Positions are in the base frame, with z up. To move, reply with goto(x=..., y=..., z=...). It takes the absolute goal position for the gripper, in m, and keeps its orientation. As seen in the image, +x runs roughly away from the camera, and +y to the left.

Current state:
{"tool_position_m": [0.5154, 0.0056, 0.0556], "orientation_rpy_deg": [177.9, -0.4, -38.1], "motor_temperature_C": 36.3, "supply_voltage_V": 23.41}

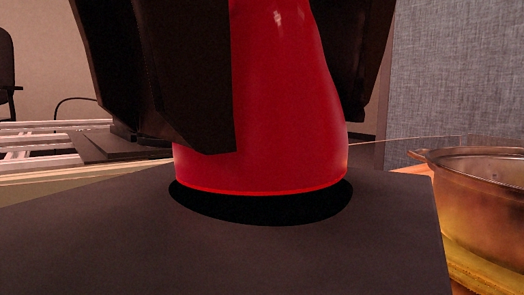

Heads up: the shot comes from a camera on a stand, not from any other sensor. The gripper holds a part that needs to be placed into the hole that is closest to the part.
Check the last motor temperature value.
36.3 C
